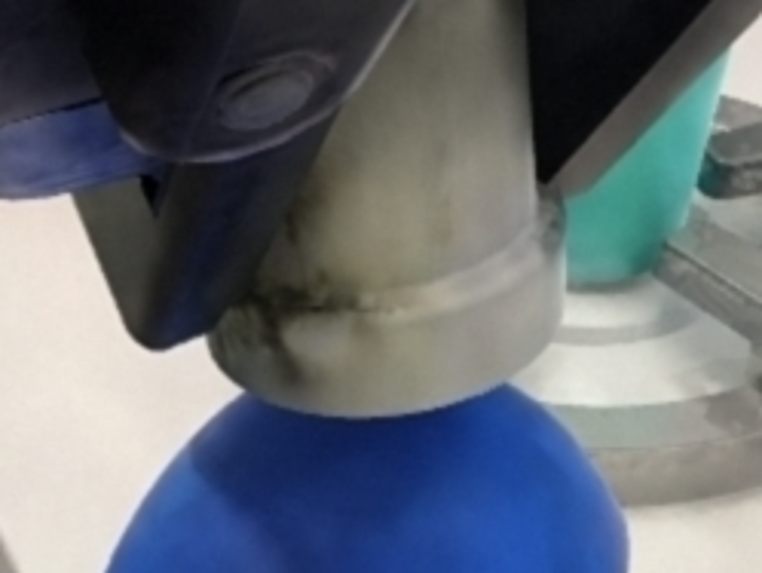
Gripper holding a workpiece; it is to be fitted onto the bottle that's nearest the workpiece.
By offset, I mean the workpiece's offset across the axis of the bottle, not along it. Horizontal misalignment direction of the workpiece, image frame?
right
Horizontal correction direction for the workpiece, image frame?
left
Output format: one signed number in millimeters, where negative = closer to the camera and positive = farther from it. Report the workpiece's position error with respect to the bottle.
6.2
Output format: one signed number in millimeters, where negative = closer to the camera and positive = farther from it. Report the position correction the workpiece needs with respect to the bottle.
-6.2
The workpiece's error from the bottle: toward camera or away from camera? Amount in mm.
Away from camera, 6.2 mm.
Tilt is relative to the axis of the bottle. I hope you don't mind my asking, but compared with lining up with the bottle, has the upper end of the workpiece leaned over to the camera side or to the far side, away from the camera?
Far side
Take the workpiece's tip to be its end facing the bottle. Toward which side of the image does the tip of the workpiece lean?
Right
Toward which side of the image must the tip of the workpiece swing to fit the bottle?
Left
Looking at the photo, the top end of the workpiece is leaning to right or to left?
left
